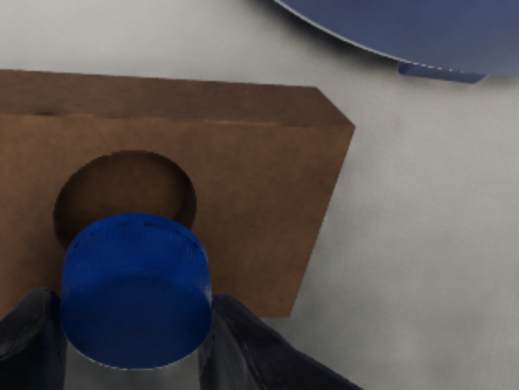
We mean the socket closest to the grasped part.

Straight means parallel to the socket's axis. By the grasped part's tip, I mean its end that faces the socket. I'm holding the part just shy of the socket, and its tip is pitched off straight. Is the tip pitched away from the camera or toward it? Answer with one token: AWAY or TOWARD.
TOWARD

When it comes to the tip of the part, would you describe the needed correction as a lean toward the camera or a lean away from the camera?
Away

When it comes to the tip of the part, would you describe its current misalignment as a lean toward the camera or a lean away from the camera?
Toward

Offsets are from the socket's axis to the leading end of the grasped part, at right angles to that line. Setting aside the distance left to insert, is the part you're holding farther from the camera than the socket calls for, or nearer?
Farther

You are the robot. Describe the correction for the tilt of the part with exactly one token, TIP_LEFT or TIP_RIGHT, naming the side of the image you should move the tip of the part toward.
TIP_LEFT

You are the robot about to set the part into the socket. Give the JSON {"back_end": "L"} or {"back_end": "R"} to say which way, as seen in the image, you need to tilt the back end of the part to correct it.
{"back_end": "R"}
